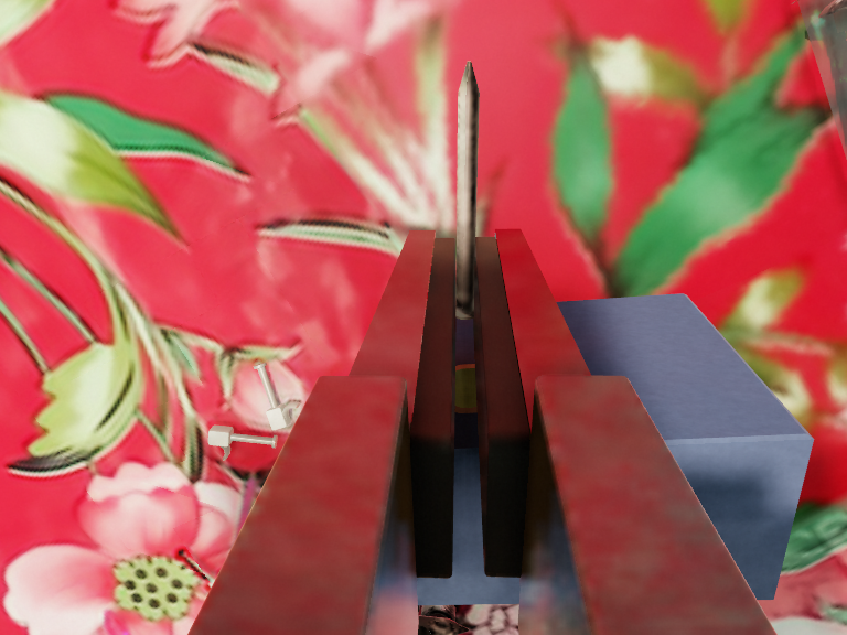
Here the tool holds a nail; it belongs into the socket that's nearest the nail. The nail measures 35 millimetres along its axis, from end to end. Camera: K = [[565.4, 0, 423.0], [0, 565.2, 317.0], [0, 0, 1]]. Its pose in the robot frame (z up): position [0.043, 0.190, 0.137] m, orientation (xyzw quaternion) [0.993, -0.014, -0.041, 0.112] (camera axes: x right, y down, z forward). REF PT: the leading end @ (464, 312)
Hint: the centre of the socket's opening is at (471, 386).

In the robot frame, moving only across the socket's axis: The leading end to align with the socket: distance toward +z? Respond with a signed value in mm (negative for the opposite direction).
8.0
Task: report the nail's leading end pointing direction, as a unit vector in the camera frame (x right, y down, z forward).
[0.02, 0.84, 0.54]
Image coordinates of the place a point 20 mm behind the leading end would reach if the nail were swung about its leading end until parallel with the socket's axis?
(454, 178)
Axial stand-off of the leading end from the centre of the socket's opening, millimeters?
7.9 mm
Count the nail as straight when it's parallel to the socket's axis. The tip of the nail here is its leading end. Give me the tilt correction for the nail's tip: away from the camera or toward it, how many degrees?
Toward the camera, 6°
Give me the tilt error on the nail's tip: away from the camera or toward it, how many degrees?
Away from the camera, 6°
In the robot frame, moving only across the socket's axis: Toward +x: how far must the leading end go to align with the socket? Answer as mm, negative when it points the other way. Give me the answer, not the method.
0.4
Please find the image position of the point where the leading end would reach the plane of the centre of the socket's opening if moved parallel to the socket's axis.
(468, 357)
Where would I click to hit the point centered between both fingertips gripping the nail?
(464, 283)
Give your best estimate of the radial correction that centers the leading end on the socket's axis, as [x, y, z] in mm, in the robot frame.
[0.4, -1.9, 8.0]
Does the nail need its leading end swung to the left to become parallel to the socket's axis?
No
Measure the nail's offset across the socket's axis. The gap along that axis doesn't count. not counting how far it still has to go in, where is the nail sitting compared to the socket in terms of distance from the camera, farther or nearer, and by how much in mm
farther, 8.3 mm
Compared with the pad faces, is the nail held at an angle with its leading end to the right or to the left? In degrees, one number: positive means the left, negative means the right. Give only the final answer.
1
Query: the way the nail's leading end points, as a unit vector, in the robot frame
[-0.04, -0.94, -0.34]
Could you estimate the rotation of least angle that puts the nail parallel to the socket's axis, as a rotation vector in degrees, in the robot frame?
[-6, -1, 5]
